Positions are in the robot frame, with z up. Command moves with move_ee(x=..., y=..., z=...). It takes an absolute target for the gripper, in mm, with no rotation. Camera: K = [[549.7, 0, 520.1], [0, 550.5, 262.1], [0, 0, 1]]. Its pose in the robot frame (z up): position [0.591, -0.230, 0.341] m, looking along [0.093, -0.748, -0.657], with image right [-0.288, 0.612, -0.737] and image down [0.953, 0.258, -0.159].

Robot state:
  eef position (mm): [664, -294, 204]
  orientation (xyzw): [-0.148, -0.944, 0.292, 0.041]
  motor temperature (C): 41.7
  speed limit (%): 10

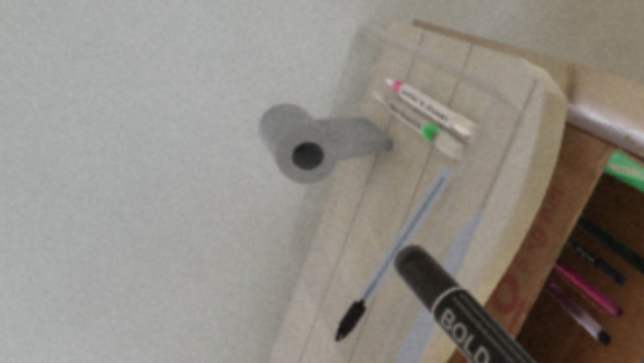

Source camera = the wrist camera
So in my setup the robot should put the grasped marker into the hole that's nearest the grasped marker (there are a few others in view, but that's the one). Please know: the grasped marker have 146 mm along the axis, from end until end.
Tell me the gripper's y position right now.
-294 mm

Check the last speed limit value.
10%
